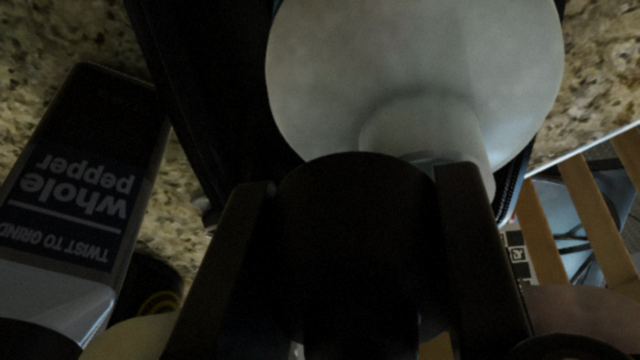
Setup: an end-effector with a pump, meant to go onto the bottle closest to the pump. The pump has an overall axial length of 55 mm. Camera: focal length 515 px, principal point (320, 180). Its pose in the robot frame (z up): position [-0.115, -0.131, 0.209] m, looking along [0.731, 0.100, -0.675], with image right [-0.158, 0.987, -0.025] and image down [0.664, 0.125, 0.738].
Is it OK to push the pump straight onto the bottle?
No. Shift the pump 12 mm to the right and 7 mm further from the camera. Then slide it straight on.

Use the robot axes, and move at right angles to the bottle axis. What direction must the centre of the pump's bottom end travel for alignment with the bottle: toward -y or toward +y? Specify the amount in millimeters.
+y, 14 mm

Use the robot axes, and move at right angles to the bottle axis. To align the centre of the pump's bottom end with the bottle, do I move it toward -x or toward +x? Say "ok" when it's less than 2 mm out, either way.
+x

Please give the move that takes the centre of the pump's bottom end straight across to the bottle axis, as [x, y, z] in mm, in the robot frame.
[2.8, 14.0, 0.0]

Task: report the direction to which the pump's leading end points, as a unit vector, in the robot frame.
[0.02, 0.01, -1.00]
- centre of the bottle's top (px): (427, 197)
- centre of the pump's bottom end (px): (356, 209)
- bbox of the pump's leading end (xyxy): [272, 149, 441, 257]
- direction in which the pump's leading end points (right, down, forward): [0.03, -0.73, 0.69]
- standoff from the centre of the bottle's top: 7 mm
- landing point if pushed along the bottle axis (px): (355, 177)
